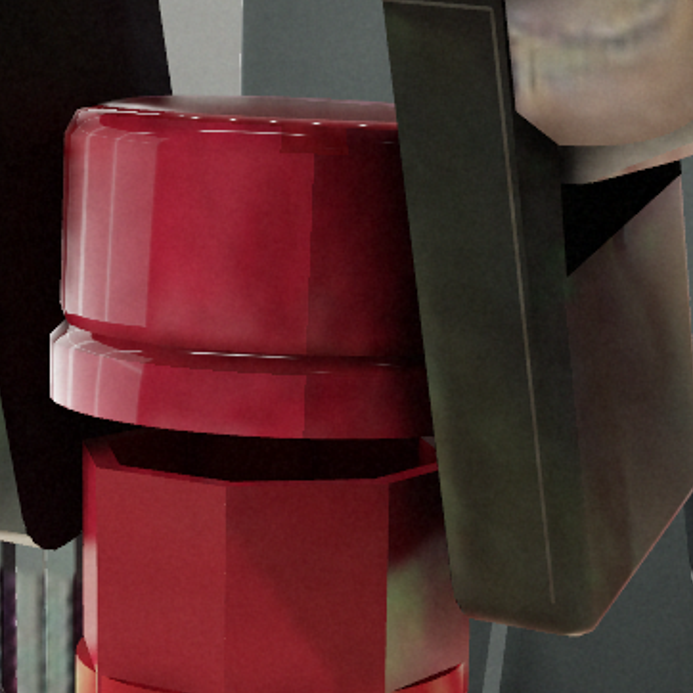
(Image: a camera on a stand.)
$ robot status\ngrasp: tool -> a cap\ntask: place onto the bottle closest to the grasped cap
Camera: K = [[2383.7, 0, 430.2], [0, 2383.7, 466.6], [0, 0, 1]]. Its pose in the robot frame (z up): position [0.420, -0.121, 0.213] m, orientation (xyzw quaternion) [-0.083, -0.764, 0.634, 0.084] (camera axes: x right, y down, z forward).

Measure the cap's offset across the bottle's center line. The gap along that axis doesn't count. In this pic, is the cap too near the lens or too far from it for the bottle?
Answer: Too far
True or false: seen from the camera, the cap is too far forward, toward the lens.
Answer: False
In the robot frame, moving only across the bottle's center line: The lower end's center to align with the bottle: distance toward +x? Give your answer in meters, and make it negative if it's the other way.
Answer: 0.0012
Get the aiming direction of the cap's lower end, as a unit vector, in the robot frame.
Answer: [0.02, 0.00, -1.00]
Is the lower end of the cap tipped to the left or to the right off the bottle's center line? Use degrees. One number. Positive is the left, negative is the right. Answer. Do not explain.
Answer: 1
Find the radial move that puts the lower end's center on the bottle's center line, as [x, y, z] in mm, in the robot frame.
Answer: [1.2, 1.3, 0.0]
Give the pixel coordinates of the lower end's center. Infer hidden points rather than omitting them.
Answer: (292, 399)
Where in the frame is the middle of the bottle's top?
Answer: (275, 450)
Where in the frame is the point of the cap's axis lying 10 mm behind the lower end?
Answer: (297, 234)
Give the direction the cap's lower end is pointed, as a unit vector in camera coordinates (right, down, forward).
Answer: [-0.04, 0.98, 0.17]
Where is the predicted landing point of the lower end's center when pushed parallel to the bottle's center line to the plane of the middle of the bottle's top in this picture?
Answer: (291, 446)
